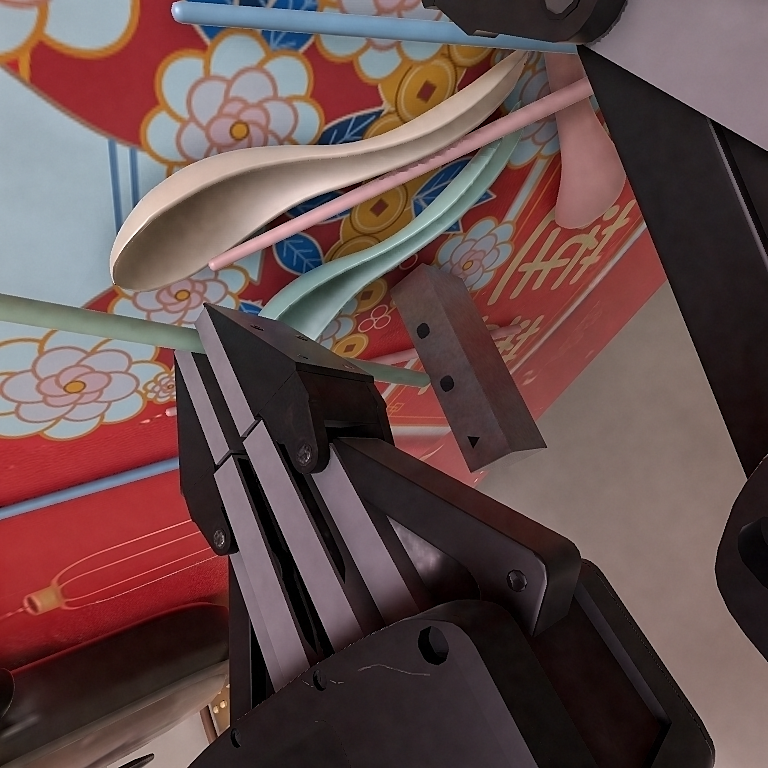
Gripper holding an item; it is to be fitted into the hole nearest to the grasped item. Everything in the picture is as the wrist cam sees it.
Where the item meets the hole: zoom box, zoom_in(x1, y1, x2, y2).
zoom_in(380, 330, 480, 430)
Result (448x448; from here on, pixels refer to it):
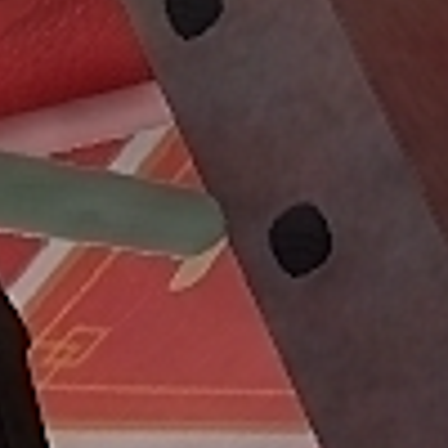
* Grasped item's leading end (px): (206, 226)
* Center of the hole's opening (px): (301, 240)
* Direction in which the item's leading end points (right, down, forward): [0.61, 0.09, 0.79]
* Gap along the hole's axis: 12.3 mm
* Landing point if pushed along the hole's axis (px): (277, 232)
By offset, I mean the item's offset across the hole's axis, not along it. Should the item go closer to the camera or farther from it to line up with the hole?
Closer
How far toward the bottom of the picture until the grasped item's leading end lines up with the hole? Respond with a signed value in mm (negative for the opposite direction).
0.6
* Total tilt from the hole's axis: 3 degrees
